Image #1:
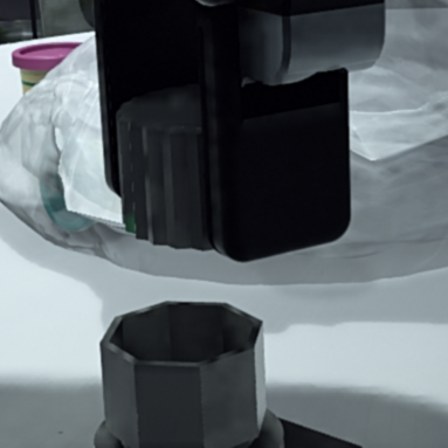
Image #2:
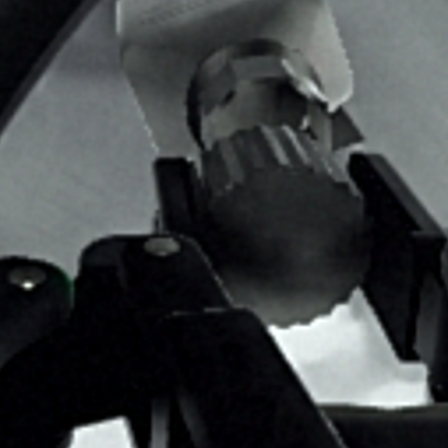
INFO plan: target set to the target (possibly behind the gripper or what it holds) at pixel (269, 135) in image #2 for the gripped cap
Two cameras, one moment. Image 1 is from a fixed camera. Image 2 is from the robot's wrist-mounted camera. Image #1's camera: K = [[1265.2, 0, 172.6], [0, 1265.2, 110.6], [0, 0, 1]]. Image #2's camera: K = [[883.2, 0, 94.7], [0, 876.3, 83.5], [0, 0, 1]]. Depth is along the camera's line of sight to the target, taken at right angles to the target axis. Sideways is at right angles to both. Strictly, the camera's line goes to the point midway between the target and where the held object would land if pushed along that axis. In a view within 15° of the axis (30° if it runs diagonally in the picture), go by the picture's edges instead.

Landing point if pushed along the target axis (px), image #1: [230, 331]
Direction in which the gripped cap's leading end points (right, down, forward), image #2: [-0.01, -0.30, 0.95]
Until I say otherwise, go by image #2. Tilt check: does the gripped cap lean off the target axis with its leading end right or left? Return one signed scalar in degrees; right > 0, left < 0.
-1
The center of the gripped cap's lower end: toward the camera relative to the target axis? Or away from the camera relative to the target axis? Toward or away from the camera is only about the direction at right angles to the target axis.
Away
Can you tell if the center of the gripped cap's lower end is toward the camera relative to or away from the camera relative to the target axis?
Away
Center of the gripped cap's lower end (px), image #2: [262, 204]
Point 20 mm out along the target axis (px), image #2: [288, 173]
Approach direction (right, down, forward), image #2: [0.01, -0.30, 0.95]
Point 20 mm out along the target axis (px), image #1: [176, 217]
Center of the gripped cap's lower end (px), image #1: [224, 216]
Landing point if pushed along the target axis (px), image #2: [246, 163]
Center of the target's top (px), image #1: [182, 331]
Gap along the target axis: 2.01 cm
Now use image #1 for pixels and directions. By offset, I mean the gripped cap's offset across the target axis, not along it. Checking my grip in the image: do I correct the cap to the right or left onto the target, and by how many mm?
Left, 7.8 mm
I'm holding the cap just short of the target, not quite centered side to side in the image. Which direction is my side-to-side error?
Rightward.
